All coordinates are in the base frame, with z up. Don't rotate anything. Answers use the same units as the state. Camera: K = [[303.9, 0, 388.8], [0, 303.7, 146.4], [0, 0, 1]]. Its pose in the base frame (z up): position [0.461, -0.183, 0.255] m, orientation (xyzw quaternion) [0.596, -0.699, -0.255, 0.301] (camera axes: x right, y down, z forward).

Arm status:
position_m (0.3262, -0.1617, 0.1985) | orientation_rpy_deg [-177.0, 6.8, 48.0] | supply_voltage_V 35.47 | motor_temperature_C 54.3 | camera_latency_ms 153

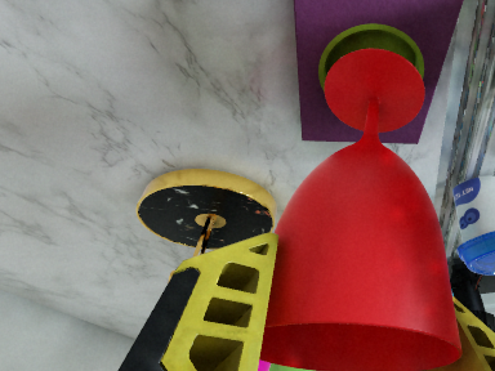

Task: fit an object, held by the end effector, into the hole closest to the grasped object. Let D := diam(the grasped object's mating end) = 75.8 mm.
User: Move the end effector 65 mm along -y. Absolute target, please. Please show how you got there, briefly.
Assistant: Now at (0.3262, -0.1617, 0.1985)
Move by (0.0000, -0.0650, 0.0000)
x: 0.3262 + 0.0000 = 0.3262
y: -0.1617 - 0.0650 = -0.2267
z: 0.1985 + 0.0000 = 0.1985
Answer: (0.3262, -0.2267, 0.1985)
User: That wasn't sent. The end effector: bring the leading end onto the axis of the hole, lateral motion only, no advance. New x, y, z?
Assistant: (0.3253, -0.1620, 0.1985)
